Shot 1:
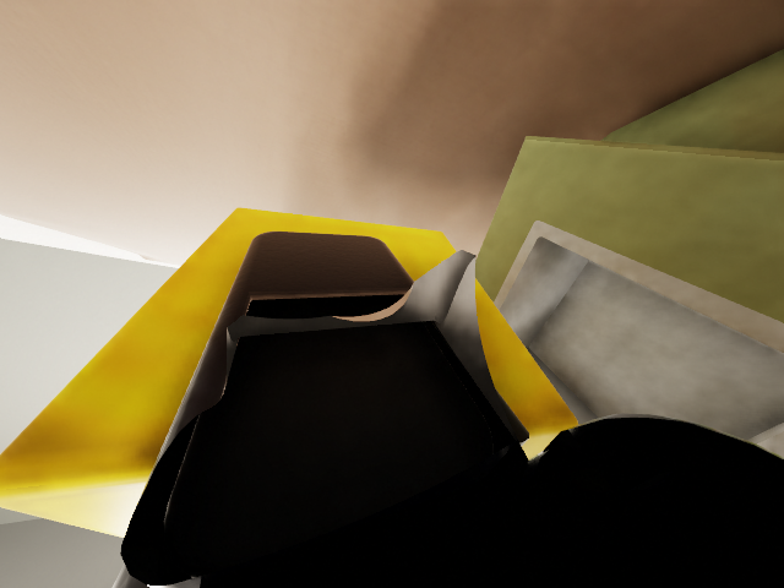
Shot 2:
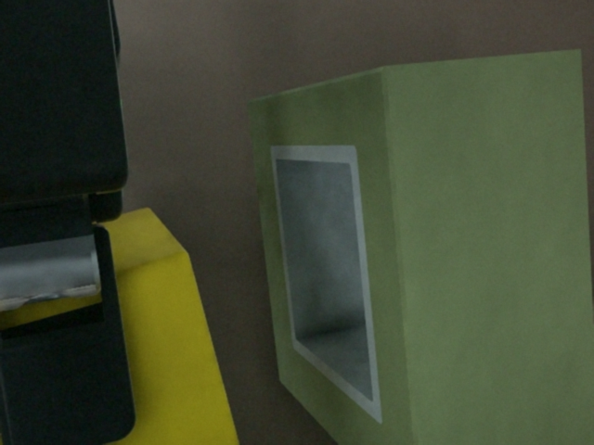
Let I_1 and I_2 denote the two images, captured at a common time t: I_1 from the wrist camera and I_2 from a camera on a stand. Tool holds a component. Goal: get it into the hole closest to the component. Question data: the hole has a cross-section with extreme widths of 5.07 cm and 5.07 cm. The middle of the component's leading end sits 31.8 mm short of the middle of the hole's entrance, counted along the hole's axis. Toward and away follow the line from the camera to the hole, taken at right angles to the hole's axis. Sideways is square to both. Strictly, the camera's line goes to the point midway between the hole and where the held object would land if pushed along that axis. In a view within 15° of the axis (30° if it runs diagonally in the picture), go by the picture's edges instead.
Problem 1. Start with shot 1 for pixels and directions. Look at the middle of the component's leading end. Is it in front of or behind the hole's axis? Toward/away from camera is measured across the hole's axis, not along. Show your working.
Shot 1: leading end at (443, 363), hole at (565, 364)
Shot 2: leading end at (194, 327), hole at (318, 266)
Let g be the gap along the axis, d the offset away from shot 1's camera, and s the offset downward in shot 1
s ≈ -5.1 mm
In shot 1 it looks 24.2 mm out along the axis: 0.59 g + 0.8 d + 0.04 s = 24.2
In shot 2 it looks 29.7 mm out along the axis: 0.95 g - 0.23 d - 0.23 s = 29.7
Solving: g = 31.7 mm, d = 7.1 mm
=> Behind
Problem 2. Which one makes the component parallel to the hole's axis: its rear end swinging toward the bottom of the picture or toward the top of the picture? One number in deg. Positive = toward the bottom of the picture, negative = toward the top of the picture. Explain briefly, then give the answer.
Leading end at (443, 363)
10 mm back along its center line: (404, 364)
If it were straight, that would be at (406, 369)
The difference has a component of 5.1 px toward the top of the picture
At about 4.42 px/mm, that's 5.1 / 4.42 = 1.2 mm
Its rear end leans asin(1.2 / 10) = 7° that way, so its leading end points toward the bottom of the picture
=> 7
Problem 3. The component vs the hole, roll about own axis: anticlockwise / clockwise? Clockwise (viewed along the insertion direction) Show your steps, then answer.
Across its leading end, its midline runs from (419, 299) to (488, 486)
Matched to the hole, that would run from (418, 304) to (494, 482)
So it's rolled about 5° clockwise
=> Clockwise
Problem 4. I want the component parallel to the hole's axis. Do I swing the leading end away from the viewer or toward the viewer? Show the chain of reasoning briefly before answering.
If it were straight, the component would be seen about 60° from end-on
It's seen about 64° from end-on
Its rear end leans 64 - 60 = 4° away from the viewer, so its leading end points toward the viewer
=> Away
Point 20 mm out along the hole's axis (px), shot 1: (506, 375)
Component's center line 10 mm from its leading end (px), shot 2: (150, 342)
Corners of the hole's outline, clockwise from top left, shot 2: (275, 158), (350, 163), (373, 403), (295, 339)
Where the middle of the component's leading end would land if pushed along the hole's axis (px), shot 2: (326, 300)
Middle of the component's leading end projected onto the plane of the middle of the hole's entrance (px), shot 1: (535, 349)
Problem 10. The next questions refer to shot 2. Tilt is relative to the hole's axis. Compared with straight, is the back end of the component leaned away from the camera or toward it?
Away from the camera
